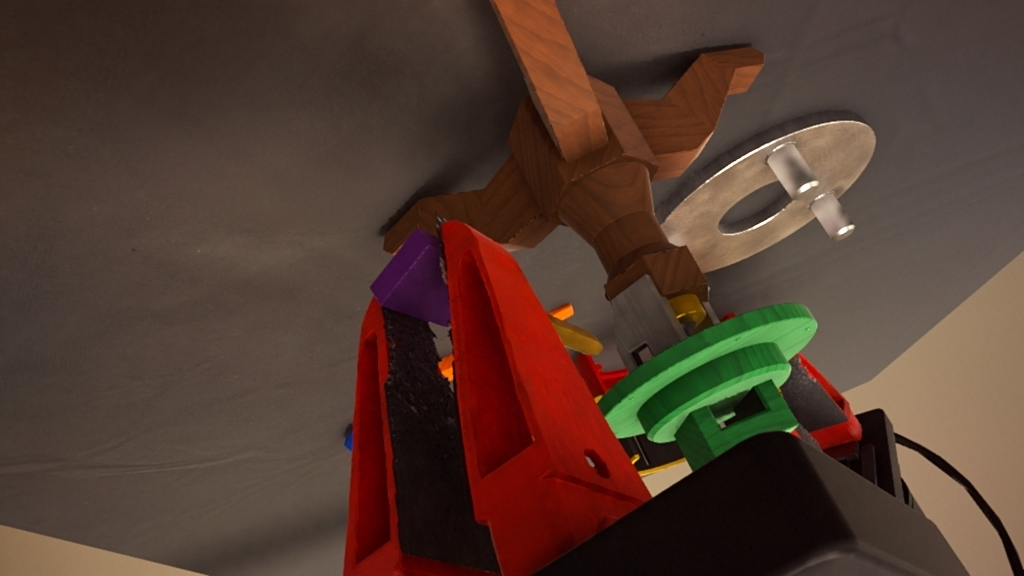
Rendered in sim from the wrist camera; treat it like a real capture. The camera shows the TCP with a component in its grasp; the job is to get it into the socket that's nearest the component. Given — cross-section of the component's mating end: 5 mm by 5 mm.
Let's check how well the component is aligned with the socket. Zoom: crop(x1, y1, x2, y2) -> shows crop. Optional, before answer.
crop(550, 260, 700, 410)
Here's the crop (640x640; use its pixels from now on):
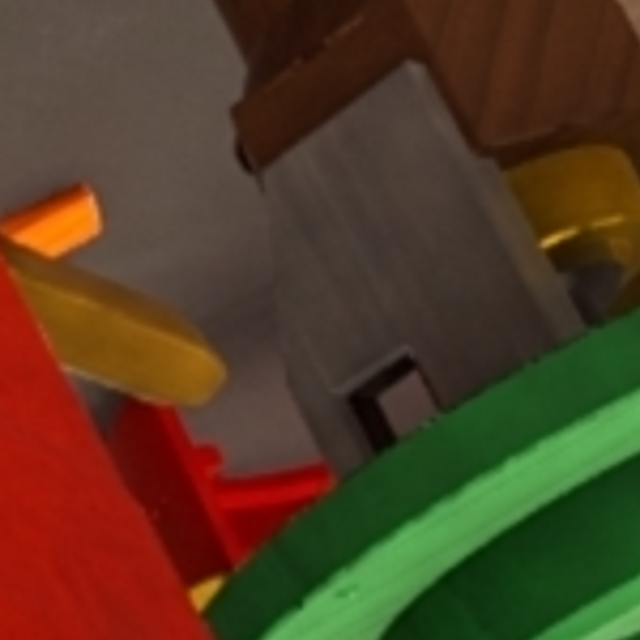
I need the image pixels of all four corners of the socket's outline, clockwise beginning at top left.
(340, 395), (404, 351), (443, 427), (378, 470)
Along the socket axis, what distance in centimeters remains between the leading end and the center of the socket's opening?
2.36 cm
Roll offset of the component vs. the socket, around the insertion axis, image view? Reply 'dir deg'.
ccw 17
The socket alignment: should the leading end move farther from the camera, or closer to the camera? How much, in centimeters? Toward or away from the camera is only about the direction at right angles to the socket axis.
Farther, 0.05 cm
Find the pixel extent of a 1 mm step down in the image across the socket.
14.8
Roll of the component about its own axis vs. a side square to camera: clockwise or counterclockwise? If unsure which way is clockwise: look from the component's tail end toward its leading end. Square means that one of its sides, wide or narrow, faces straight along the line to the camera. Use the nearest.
Clockwise
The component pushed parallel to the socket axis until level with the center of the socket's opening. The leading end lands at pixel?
(398, 375)
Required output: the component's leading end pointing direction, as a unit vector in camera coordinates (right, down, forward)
[0.60, 0.27, 0.75]
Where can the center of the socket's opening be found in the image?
(391, 411)
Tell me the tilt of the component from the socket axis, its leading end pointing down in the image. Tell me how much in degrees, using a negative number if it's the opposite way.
11
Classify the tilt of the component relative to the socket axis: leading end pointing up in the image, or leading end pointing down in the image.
Down
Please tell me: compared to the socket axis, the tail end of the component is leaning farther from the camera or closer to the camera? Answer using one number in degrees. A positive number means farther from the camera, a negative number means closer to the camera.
-3
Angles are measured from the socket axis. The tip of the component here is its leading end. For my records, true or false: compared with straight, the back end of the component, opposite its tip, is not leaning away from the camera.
True
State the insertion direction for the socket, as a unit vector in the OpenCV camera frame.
[0.66, 0.07, 0.75]
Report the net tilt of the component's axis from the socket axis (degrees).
11 degrees
